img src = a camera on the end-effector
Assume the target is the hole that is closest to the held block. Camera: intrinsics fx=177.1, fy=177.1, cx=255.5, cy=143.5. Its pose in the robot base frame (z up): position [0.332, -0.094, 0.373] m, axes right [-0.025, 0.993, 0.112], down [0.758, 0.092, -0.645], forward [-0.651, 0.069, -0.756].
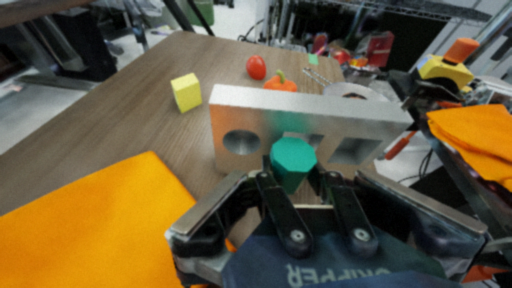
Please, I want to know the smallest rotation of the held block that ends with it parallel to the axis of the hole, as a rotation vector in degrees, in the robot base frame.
[0, 1, -1]
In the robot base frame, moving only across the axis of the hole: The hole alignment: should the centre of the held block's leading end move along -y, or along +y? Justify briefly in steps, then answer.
Move right ≈ 12.1 mm, along [0.00, 0.94, 0.34]
Move farther from the camera ≈ 0.4 mm, along [0.00, 0.34, -0.94]
y: 12.1 × 0.94 + 0.4 × 0.34 = 11.5 mm
=> +y
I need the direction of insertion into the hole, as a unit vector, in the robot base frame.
[-1.00, 0.00, 0.00]
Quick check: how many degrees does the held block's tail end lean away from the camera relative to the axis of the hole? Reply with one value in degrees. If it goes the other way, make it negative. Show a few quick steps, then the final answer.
Leading end at (286, 150)
30 mm back along its center line: (289, 177)
If it were straight, that would be at (289, 177)
The difference has a component of 0.1 px closer to the camera
At about 0.58 px/mm, that's 0.1 / 0.58 = 0.2 mm
Its tail end leans asin(0.2 / 30) = 0° that way
=> 0
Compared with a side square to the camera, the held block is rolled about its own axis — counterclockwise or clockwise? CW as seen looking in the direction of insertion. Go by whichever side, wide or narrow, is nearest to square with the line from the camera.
clockwise
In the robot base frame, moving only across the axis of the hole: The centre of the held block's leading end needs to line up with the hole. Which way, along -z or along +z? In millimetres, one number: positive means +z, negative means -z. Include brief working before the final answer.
Move right ≈ 12.1 mm, along [0.00, 0.94, 0.34]
Move farther from the camera ≈ 0.4 mm, along [0.00, 0.34, -0.94]
z: 12.1 × 0.34 + 0.4 × -0.94 = 3.7 mm
=> +3.7
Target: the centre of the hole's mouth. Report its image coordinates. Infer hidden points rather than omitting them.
(298, 147)
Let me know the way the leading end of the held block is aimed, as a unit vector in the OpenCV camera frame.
[0.00, -0.75, 0.66]
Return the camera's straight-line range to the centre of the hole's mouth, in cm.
18.0 cm
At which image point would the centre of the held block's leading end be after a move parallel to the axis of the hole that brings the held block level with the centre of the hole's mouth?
(285, 149)
